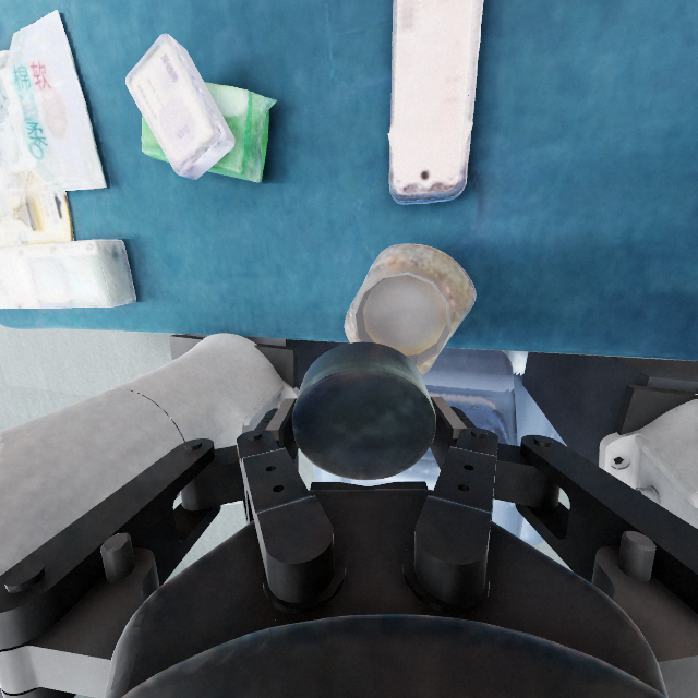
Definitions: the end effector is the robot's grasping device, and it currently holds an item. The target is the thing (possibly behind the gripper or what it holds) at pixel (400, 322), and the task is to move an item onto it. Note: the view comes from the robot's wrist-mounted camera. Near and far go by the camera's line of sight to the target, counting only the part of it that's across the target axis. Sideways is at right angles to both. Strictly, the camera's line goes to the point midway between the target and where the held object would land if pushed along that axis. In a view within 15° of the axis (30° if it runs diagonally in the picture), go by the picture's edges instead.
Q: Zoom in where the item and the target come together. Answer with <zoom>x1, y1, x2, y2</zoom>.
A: <zoom>200, 200, 520, 520</zoom>
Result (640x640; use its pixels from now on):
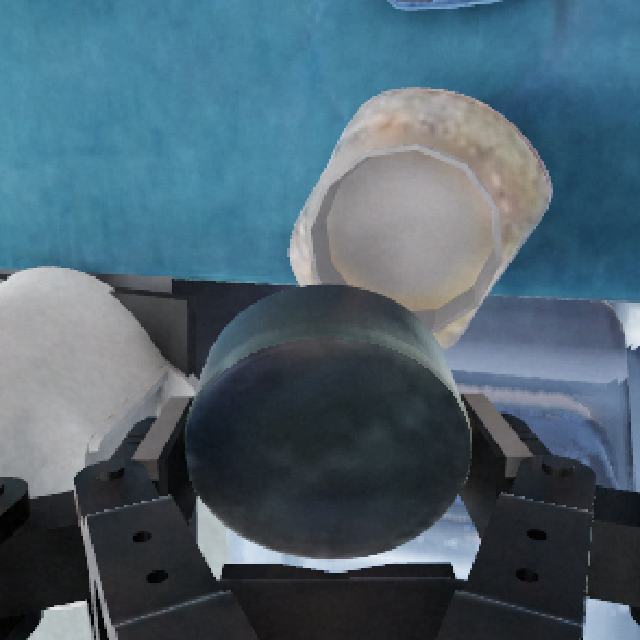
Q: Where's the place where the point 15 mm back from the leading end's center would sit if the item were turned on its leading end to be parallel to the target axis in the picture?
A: [311, 421]
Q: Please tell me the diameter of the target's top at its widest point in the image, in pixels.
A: 195 px
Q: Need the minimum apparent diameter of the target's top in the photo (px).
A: 189 px
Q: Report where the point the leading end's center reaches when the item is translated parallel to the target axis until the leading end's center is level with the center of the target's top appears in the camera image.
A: [351, 346]
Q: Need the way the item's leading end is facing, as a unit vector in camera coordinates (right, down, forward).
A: [0.02, -0.45, 0.89]
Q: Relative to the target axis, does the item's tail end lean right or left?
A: right
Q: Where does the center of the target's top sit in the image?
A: [401, 244]
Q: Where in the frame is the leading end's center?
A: [325, 395]
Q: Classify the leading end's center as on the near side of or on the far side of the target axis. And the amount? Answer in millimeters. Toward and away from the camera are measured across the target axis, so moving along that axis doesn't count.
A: far side, 34 mm
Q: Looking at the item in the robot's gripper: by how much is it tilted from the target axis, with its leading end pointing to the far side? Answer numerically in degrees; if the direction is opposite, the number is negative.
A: -5
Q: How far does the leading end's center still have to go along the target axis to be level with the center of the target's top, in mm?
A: Hard to tell when looking along the axis: roughly 27 to 45 mm. A side view would help.
